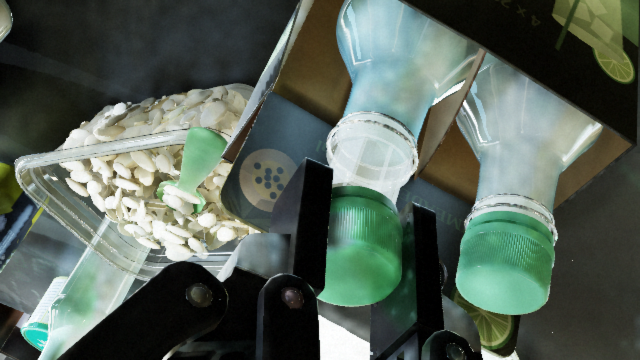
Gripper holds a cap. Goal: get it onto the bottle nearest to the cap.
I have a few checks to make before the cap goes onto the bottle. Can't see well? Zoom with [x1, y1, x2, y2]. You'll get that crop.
[280, 130, 470, 320]
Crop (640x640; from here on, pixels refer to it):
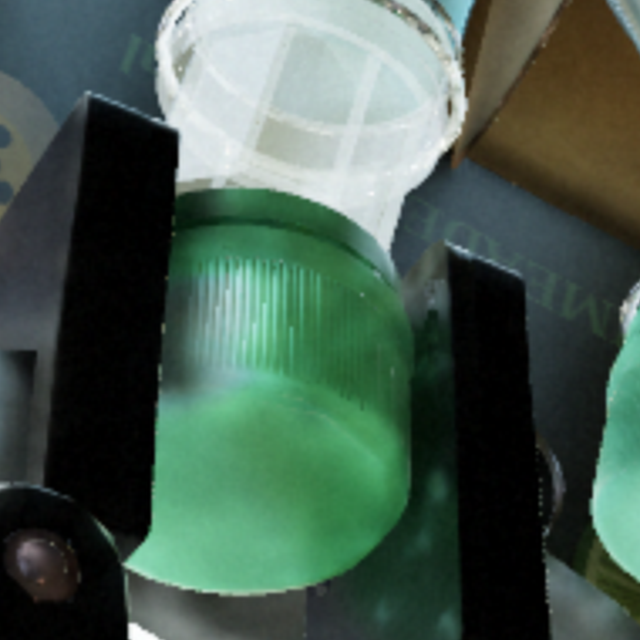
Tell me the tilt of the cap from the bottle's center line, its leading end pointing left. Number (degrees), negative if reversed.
12
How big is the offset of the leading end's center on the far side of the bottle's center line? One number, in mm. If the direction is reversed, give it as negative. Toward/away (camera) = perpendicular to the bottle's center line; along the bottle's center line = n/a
-0.6
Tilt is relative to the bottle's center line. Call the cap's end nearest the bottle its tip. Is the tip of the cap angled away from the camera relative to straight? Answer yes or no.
yes
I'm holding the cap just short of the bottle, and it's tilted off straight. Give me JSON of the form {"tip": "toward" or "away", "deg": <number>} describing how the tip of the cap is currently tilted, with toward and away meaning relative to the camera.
{"tip": "away", "deg": 10}
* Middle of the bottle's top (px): [252, 246]
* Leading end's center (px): [240, 300]
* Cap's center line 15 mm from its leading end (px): [234, 453]
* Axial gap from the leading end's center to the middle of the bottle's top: 5.5 mm
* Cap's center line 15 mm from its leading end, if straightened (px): [186, 462]
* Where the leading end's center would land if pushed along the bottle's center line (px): [259, 244]
